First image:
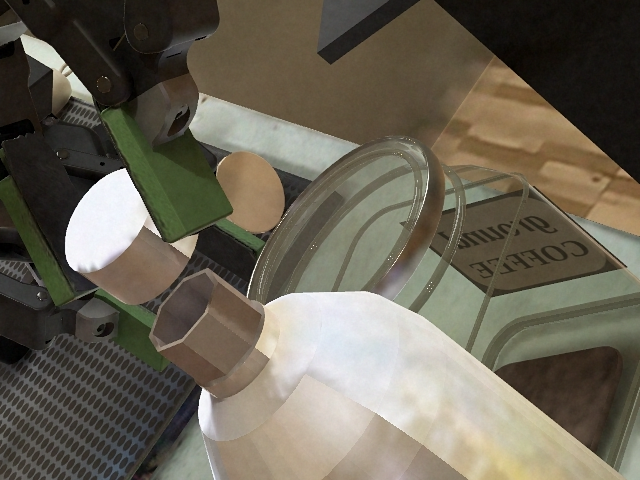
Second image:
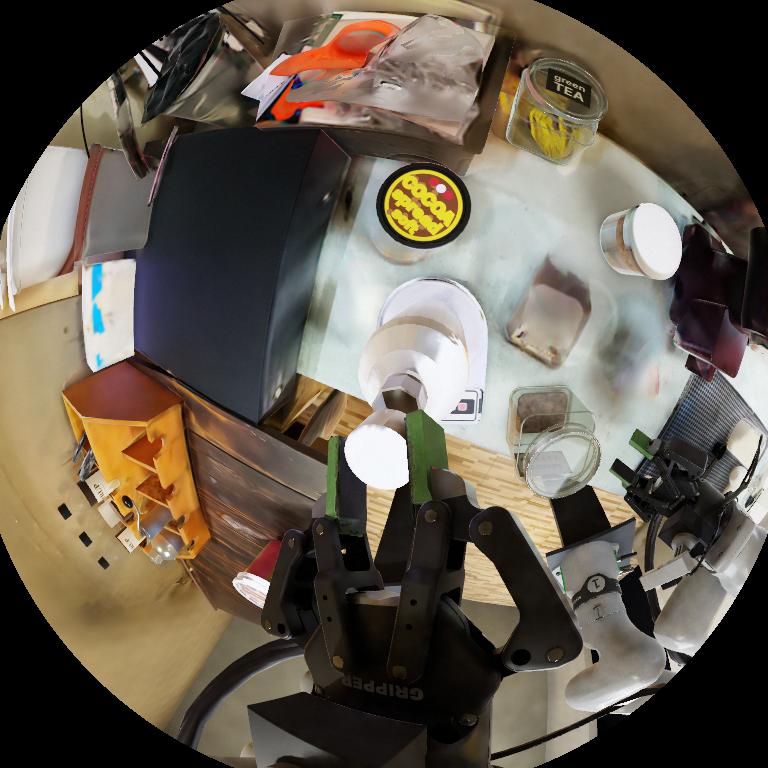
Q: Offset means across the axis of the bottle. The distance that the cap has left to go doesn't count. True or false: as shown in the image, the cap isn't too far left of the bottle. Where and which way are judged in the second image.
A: True
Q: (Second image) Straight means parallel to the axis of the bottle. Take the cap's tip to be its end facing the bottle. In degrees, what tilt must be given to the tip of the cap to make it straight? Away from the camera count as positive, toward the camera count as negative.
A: -2°
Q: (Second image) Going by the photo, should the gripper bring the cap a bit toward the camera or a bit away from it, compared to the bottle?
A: A bit toward the camera, 8 mm.
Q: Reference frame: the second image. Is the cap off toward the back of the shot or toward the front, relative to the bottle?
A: Toward the back
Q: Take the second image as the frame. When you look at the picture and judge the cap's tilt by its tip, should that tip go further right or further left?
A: The tip should go further left.
